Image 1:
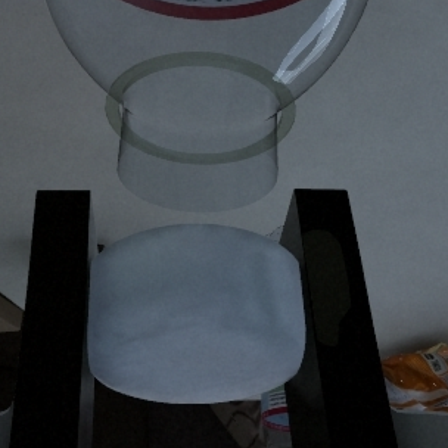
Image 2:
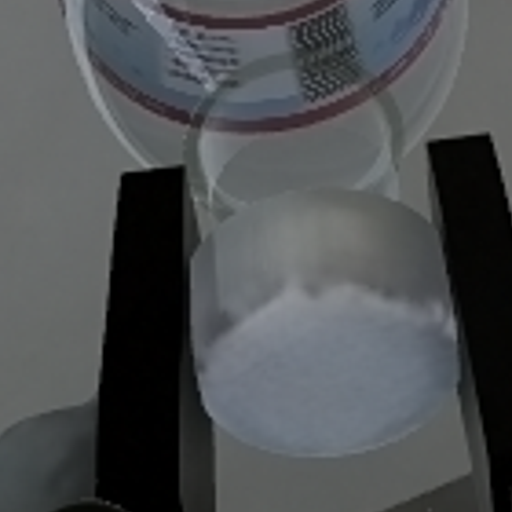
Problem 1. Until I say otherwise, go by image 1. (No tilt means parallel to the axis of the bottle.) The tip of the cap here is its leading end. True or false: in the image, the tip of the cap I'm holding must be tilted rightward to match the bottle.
True
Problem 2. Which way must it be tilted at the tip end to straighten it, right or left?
right
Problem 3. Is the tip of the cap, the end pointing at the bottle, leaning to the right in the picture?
No
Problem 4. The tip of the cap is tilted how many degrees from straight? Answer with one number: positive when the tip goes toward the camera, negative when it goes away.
-7.1°
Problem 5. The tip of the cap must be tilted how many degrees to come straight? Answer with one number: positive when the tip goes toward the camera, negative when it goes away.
+7.1°
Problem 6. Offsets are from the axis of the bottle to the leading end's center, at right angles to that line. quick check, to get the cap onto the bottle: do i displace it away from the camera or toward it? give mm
toward the camera, 2.0 mm
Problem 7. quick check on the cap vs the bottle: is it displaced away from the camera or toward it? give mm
away from the camera, 2.0 mm
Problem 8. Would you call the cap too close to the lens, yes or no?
No
